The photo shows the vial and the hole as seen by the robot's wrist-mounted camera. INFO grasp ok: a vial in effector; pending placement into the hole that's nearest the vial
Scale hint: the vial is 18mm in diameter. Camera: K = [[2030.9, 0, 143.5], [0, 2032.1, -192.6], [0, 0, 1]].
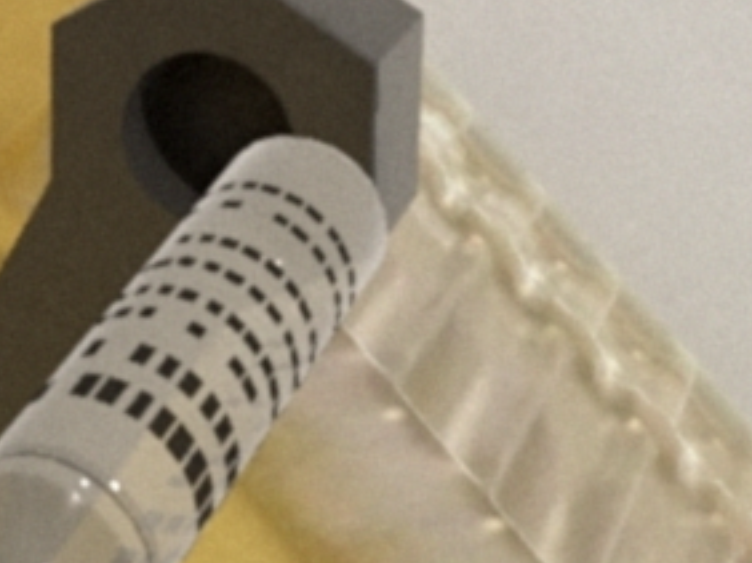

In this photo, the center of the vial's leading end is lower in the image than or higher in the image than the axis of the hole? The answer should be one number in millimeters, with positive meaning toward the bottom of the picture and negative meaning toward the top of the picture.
+2.8
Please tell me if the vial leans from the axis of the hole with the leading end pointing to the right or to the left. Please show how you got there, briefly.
Leading end at (311, 206)
50 mm back along its center line: (72, 524)
If it were straight, that would be at (133, 419)
The difference has a component of 70.1 px to the left
At about 11.75 px/mm, that's 70.1 / 11.75 = 6.0 mm
Its rear end leans asin(6.0 / 50) = 7° that way, so its leading end points to the right
So: right
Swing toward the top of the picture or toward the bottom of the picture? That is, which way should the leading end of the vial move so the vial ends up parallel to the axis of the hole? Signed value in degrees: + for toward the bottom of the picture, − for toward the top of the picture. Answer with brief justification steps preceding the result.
Leading end at (311, 206)
50 mm back along its center line: (72, 524)
If it were straight, that would be at (133, 419)
The difference has a component of 126.6 px toward the bottom of the picture
At about 11.62 px/mm, that's 126.6 / 11.62 = 10.9 mm
Its rear end leans asin(10.9 / 50) = 13° that way, so its leading end points toward the top of the picture
So: +13
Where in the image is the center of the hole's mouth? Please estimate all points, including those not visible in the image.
(206, 140)
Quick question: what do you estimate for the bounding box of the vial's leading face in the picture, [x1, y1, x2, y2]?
[232, 130, 391, 281]
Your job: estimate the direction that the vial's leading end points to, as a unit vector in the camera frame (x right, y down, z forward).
[0.46, -0.36, 0.81]
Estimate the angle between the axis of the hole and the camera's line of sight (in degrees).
27°
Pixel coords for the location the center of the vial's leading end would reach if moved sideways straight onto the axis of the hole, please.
(181, 163)
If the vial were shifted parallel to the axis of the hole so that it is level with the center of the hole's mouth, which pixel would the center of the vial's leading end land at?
(332, 181)
